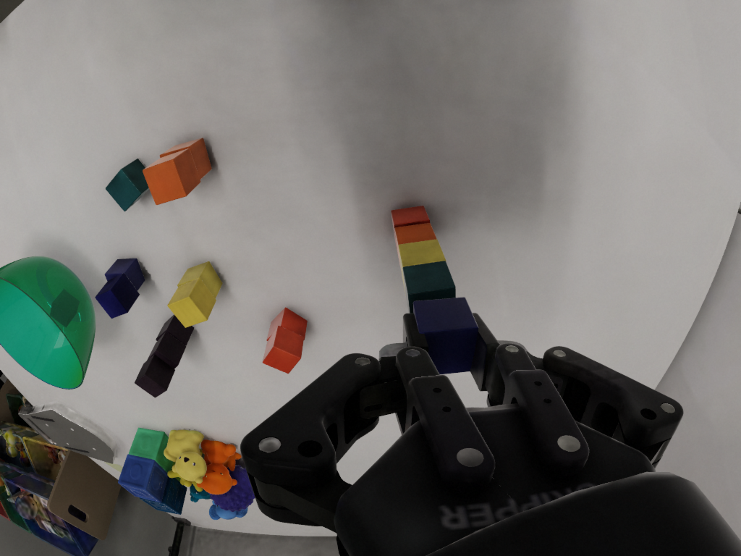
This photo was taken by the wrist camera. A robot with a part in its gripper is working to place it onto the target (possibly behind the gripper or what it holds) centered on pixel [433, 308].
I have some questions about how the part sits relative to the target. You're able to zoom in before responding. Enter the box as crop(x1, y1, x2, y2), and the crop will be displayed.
crop(350, 230, 500, 380)
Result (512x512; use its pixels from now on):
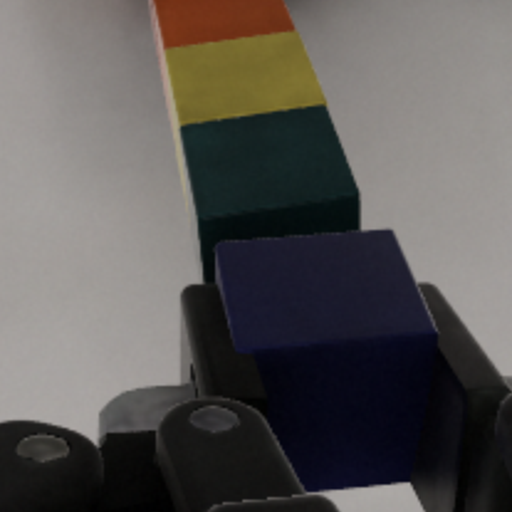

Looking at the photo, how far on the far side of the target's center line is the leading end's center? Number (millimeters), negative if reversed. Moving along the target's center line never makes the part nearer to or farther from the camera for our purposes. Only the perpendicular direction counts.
-5.4

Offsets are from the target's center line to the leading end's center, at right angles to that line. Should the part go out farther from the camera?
Yes

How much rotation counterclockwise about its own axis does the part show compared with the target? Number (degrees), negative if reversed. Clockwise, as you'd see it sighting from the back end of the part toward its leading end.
-4.1

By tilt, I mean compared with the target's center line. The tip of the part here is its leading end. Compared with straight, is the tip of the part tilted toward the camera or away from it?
The tip is tilted 7.6° away from the camera.

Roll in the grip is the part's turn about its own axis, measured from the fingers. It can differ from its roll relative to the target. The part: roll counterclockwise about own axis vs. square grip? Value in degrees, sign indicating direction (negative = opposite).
+5.0
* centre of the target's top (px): [283, 268]
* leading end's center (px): [303, 307]
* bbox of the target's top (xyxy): [195, 192, 362, 339]
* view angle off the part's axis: 36.6°
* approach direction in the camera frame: [-0.04, -0.58, 0.81]
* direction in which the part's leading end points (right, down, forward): [0.00, -0.47, 0.88]
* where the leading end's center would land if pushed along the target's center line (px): [284, 241]
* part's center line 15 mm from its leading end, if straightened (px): [323, 381]
